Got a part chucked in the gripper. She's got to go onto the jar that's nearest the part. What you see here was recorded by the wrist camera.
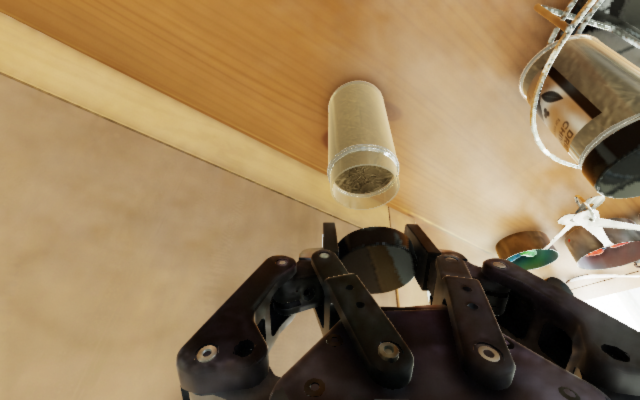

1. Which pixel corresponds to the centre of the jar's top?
(364, 189)

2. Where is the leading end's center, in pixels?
(372, 253)

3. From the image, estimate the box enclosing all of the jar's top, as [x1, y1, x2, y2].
[330, 163, 399, 210]

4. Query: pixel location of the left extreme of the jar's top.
(330, 193)

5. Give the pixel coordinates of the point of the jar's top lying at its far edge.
(366, 210)

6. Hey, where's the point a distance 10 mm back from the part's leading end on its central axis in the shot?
(375, 268)

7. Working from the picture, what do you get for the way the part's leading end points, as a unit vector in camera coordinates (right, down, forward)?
[0.01, -0.64, 0.77]

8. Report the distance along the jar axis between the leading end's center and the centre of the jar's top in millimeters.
30.2 mm

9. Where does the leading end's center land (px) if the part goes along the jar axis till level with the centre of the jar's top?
(368, 212)

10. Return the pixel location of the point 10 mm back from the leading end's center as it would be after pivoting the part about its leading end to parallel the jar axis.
(374, 269)

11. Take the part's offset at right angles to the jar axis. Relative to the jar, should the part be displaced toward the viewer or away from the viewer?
Toward the viewer

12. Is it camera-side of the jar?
No.

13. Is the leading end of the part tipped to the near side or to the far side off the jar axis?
Far side

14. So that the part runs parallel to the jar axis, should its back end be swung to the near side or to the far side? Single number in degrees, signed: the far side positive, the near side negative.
10

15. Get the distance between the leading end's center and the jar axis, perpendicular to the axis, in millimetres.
22.6 mm
